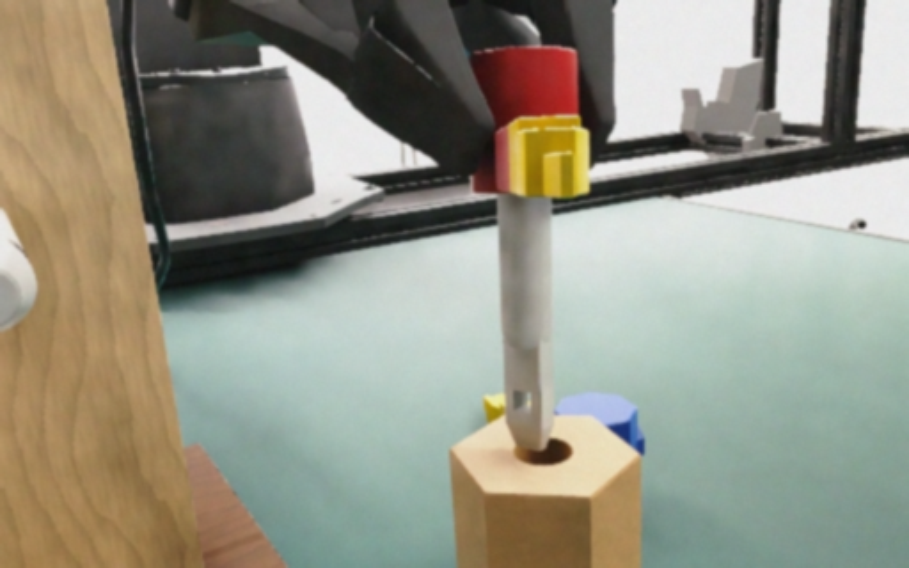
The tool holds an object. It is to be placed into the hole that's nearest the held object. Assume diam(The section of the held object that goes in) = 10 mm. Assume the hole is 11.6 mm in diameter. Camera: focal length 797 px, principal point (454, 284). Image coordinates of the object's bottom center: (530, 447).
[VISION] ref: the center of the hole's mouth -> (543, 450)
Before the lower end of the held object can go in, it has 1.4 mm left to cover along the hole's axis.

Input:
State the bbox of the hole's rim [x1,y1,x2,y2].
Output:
[513, 436, 573, 465]
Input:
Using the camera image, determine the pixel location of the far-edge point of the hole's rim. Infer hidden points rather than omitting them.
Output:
(542, 436)
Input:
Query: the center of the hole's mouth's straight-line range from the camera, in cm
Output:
16.0 cm
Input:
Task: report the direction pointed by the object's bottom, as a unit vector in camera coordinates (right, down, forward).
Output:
[0.04, 0.99, 0.14]
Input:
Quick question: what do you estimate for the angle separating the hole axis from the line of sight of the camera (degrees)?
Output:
61.7
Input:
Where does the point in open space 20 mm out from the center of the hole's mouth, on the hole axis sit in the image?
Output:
(539, 355)
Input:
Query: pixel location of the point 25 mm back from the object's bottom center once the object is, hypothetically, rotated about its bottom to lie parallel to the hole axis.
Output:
(525, 326)
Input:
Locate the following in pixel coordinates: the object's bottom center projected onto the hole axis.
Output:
(542, 444)
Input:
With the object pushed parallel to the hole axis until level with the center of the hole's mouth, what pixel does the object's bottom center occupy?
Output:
(530, 454)
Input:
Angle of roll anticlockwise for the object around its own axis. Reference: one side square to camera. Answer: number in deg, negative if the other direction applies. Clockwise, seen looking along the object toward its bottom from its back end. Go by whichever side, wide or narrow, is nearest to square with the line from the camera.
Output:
-35.5
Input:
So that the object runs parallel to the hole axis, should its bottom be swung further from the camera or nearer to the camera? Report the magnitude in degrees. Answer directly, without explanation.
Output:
8.4° further
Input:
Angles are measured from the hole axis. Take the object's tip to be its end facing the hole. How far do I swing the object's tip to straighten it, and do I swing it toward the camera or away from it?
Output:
8.4°, away from the camera
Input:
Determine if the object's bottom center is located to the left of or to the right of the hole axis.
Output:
left
